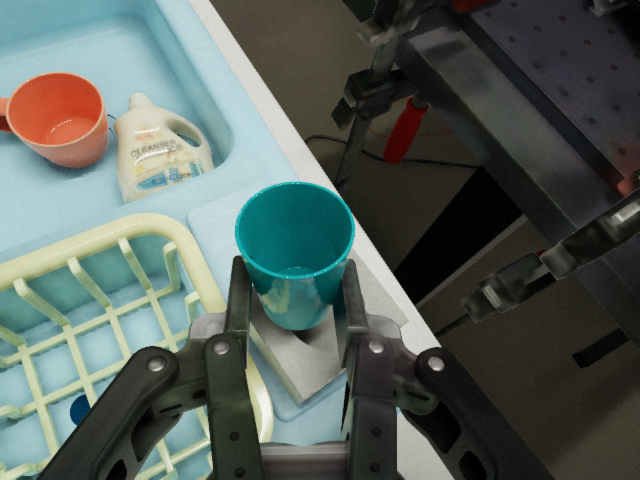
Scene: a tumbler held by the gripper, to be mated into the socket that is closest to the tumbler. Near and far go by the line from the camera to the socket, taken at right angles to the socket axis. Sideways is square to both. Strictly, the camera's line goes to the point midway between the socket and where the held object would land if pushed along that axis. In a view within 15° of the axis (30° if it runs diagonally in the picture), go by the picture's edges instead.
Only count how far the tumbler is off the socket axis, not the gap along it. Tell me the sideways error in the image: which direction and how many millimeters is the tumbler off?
Left, 12.7 mm

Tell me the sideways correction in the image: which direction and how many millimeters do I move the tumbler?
Right, 12.7 mm

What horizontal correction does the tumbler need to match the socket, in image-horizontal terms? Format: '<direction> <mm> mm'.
right 12.7 mm

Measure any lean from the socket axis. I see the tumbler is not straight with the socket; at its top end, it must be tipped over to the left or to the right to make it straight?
It must be tipped to the right.

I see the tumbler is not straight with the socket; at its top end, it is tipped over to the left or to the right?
It is tipped to the left.

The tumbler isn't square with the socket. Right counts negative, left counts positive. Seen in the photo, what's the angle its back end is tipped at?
9°

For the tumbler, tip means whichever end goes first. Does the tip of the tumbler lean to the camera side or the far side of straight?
It leans to the camera side, by 7°.

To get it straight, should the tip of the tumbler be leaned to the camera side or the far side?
Lean it 7° to the far side.

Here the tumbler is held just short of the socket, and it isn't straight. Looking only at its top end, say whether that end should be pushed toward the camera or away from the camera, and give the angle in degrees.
Toward the camera, 7°
